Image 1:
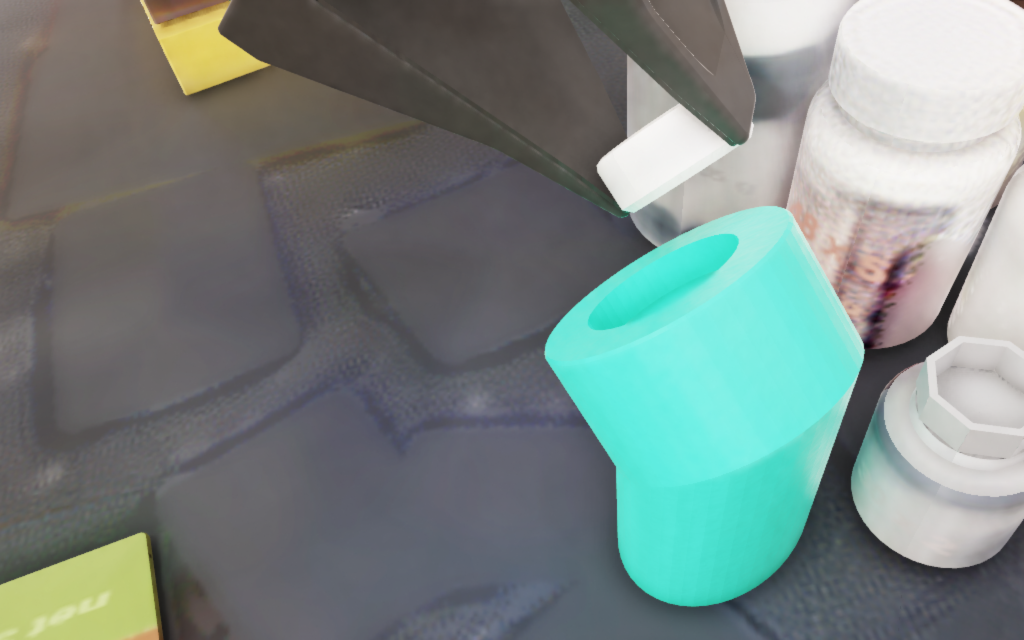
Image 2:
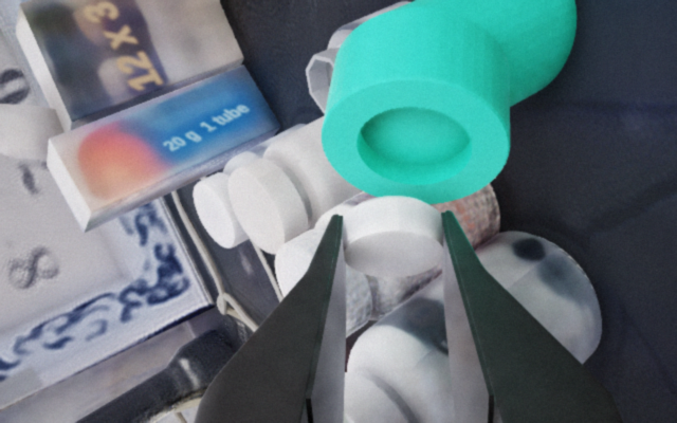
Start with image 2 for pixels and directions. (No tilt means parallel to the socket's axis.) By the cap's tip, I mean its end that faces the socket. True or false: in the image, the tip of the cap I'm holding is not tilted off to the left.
False

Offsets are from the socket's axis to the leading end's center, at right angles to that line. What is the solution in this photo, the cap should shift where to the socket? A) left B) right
B

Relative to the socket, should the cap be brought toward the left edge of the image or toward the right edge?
It should be brought toward the right edge.

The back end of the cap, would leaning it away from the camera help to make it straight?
No

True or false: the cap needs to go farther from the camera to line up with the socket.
False

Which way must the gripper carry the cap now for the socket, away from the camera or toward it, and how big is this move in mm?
Toward the camera, 16 mm.

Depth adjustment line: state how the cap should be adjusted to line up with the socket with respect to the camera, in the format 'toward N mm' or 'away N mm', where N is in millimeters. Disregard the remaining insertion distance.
toward 16 mm
